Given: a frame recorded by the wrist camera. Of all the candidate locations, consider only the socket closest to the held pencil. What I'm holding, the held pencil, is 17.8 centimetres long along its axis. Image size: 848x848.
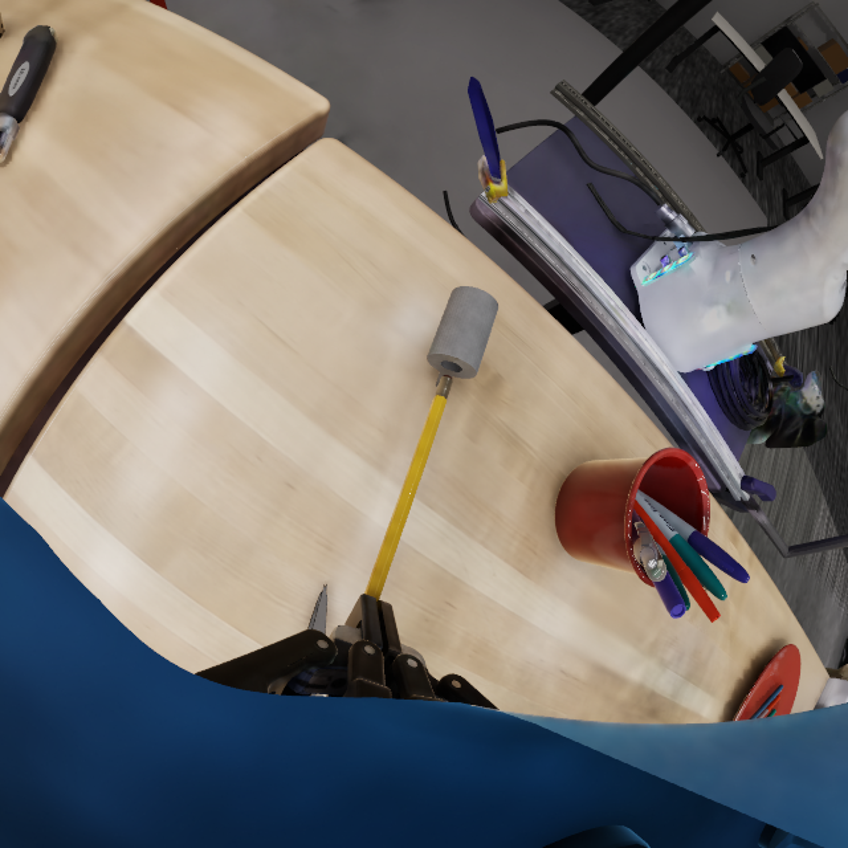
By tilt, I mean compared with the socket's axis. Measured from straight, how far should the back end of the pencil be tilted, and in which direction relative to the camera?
13°, away from the camera
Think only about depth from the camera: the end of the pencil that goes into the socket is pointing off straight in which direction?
Away from the camera
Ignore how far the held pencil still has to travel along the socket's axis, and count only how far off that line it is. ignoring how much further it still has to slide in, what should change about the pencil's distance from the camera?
make it closer
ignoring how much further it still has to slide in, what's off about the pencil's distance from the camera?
it's too far
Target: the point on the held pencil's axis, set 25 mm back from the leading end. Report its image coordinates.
[435, 414]
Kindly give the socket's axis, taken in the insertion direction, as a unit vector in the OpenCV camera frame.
[0.33, -0.92, 0.23]
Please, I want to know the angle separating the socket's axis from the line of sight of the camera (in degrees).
68
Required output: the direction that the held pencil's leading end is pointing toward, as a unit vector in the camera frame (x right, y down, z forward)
[0.30, -0.85, 0.44]
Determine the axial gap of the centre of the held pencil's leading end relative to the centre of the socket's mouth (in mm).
4.0
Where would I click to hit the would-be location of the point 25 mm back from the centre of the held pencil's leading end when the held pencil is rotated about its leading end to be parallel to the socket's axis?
[433, 417]
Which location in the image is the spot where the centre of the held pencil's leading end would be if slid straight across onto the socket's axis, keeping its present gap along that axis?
[449, 373]
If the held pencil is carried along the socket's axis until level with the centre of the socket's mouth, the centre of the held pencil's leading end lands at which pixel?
[449, 371]
